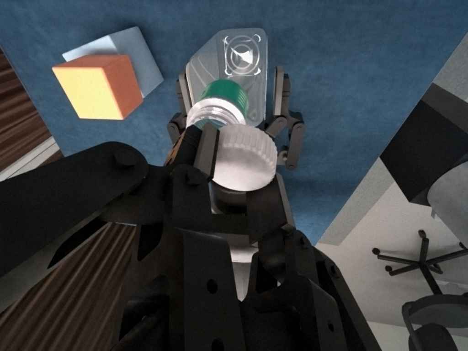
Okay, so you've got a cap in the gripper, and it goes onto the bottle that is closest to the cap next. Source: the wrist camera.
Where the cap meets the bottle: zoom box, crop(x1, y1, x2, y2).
crop(130, 40, 330, 240)
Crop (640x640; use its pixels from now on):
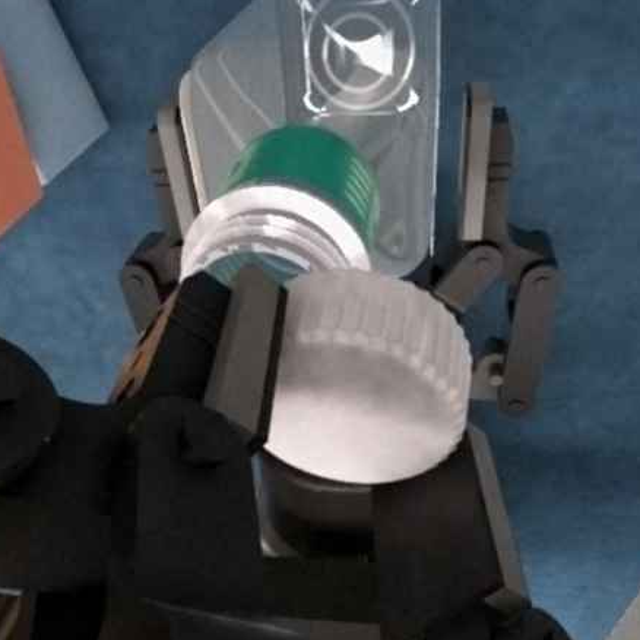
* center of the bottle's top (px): (261, 321)
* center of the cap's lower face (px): (358, 355)
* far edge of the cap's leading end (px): (335, 419)
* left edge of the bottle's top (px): (178, 299)
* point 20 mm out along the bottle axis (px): (236, 391)
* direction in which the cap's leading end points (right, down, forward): [0.18, -0.79, 0.59]
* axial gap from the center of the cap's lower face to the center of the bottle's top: 9.4 mm
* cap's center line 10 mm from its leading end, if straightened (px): (352, 393)
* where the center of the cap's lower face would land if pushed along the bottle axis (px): (363, 324)
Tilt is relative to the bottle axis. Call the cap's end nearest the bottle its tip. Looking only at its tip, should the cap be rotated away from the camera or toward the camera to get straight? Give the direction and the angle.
Away from the camera, 11°
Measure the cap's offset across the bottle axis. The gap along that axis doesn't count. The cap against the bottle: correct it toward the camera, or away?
away
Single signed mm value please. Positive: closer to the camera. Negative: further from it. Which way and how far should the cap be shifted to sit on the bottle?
-5.1
